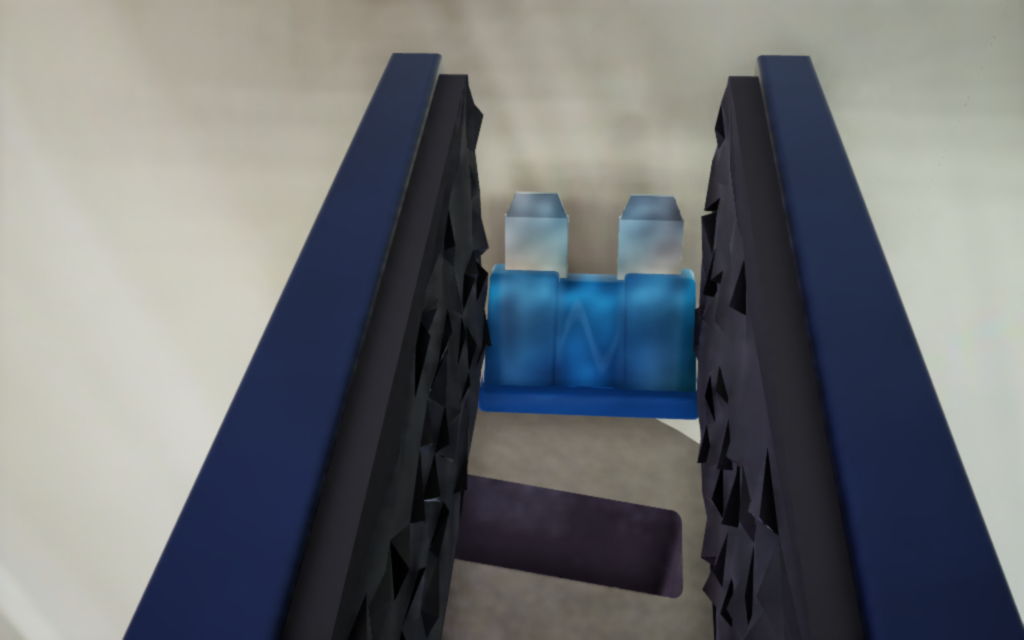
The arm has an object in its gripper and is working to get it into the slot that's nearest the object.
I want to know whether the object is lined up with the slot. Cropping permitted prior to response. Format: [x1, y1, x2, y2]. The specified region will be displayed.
[160, 30, 770, 640]
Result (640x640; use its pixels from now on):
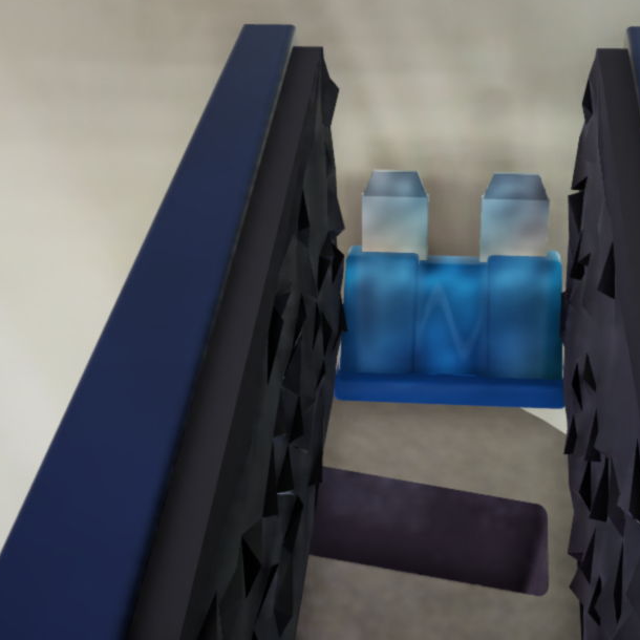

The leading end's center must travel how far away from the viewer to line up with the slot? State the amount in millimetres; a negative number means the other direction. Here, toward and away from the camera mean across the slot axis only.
-3.6

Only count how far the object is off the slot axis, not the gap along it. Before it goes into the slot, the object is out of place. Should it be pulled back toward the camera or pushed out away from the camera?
Pulled back

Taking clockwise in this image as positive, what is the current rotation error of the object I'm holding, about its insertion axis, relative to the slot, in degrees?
-1.7°

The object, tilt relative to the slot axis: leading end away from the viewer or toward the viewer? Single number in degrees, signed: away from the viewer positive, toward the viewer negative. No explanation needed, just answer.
-8.2

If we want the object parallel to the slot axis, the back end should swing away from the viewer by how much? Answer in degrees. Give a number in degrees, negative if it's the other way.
-8.2

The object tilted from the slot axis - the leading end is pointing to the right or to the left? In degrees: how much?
8.2 degrees right
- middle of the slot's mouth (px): (406, 524)
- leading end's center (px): (449, 390)
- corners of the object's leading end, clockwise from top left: (340, 372), (561, 380), (566, 411), (332, 401)
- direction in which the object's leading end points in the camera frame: [0.00, 0.92, 0.39]
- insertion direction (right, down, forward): [-0.12, 0.84, 0.53]
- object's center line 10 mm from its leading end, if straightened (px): (469, 289)
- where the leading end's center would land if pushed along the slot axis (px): (428, 499)
